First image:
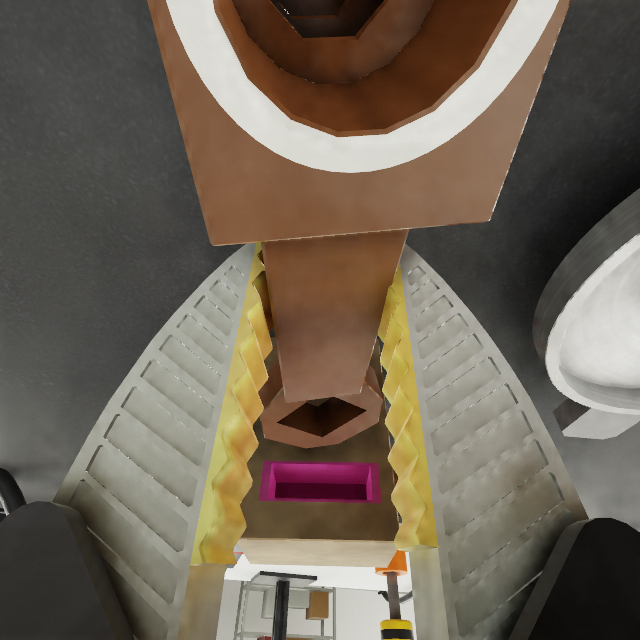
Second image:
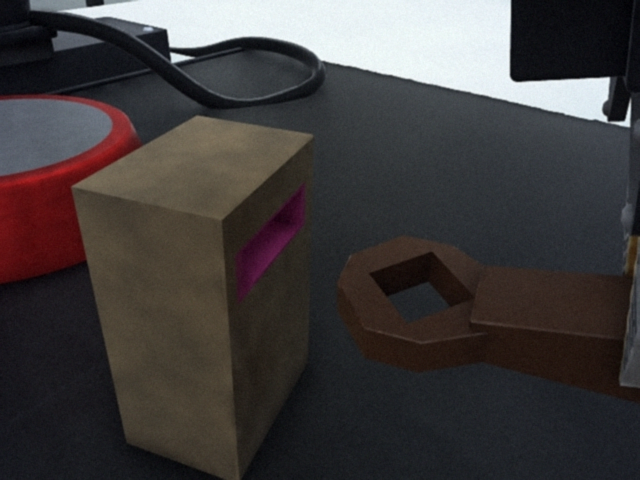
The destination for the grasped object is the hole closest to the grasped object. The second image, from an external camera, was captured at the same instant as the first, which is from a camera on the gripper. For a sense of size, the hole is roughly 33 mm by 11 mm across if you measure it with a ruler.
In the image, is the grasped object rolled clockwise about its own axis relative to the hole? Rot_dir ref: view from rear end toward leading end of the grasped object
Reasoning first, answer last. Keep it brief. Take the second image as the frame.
Across its leading end, its midline runs from (334, 302) to (352, 265)
Matched to the hole, that would run from (334, 298) to (352, 268)
So it's rolled about 10° counterclockwise
Final answer: no
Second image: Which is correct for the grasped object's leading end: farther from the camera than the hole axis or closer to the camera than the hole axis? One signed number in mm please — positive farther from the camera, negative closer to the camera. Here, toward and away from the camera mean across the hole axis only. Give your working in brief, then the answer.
The second image: leading end at (343, 283), hole at (274, 237)
The first image: leading end at (319, 431), hole at (320, 481)
Let g be the gap along the axis, d the offset away from the second image's camera, and s the offset downward in the second image
s ≈ 6.8 mm
In the second image it looks 18.3 mm out along the axis: 0.93 g + 0.36 d - 0.01 s = 18.3
In the first image it looks 0.0 mm across the axis (right is positive): -0.8 d + 0.6 s = 0.0
Solving: g = 17.8 mm, d = 5.1 mm
Final answer: +5.1
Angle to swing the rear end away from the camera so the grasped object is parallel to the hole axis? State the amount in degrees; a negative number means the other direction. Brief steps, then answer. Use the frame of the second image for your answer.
Leading end at (343, 283)
50 mm back along its center line: (567, 336)
If it were straight, that would be at (567, 336)
The difference has a component of 0.2 px closer to the camera
At about 0.76 px/mm, that's 0.2 / 0.76 = 0.3 mm
Its rear end leans asin(0.3 / 50) = 0° that way
Final answer: 0
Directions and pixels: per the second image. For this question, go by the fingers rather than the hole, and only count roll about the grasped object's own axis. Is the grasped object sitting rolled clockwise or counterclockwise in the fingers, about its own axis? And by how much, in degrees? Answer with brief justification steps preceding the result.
Across its leading end, its midline runs from (334, 302) to (352, 265)
Square in the fingers, that would run from (334, 298) to (352, 268)
So it's rolled about 10° counterclockwise
Final answer: counterclockwise, 10°
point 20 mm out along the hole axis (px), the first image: (320, 454)
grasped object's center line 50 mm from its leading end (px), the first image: (318, 319)
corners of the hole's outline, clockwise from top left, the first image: (271, 463), (370, 465), (372, 500), (267, 497)
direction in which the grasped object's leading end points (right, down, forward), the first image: [0.00, 0.68, 0.73]
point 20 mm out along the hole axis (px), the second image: (354, 255)
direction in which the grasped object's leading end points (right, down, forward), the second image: [-0.94, -0.20, 0.29]
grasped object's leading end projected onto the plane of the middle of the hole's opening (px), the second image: (275, 266)
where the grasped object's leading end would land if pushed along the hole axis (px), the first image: (320, 455)
